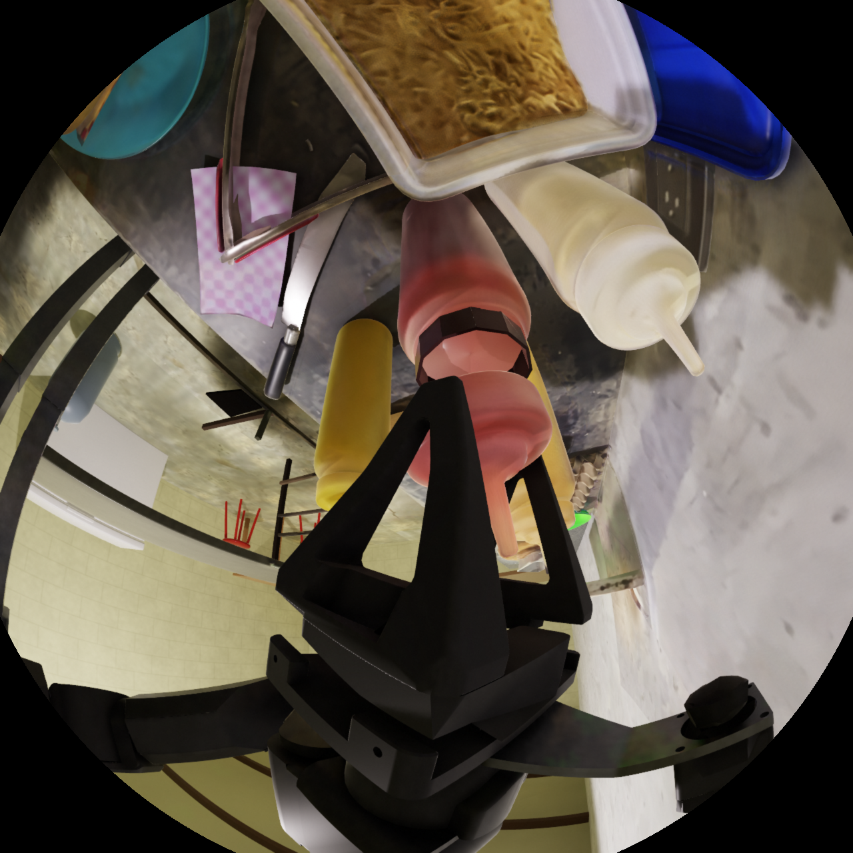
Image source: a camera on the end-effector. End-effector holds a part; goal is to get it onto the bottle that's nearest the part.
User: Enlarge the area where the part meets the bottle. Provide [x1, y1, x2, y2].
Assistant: [330, 190, 760, 620]
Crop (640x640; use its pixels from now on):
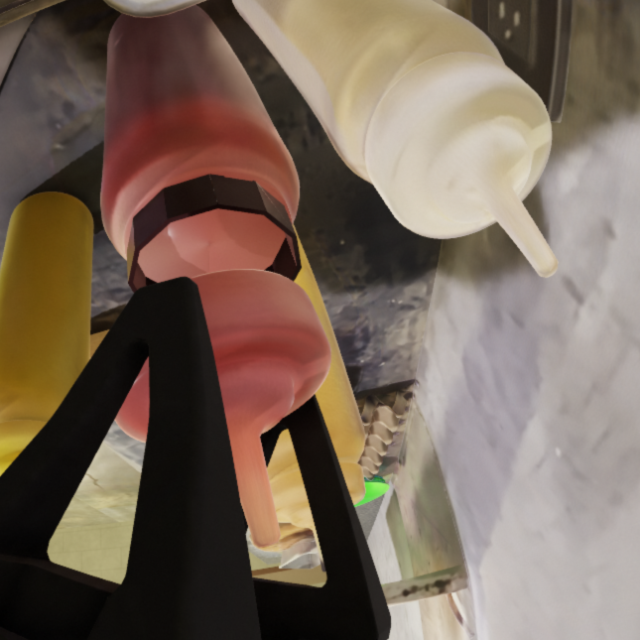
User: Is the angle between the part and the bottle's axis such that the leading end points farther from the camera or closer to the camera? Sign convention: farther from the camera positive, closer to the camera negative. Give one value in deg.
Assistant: 1
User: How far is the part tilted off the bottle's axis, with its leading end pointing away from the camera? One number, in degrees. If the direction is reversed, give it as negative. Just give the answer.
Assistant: 1
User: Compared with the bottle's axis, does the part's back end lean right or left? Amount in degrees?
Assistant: 7 degrees right
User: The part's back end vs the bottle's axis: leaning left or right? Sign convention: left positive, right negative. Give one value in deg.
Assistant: -7
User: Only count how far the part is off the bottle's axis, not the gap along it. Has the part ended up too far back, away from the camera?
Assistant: Yes
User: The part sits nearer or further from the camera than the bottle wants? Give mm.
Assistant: Further, 2.3 mm.
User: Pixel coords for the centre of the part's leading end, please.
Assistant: (209, 343)
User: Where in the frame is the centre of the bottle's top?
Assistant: (217, 274)
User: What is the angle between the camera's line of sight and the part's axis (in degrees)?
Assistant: 54
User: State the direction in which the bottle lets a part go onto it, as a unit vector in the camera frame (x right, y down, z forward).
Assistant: [-0.05, -0.82, 0.57]
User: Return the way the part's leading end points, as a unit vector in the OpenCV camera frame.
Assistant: [-0.15, -0.78, 0.60]
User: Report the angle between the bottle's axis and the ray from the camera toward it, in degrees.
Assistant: 47
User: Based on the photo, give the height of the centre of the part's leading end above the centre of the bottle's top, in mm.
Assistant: 21.4
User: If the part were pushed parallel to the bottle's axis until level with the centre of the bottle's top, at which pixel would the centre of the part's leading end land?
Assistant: (199, 283)
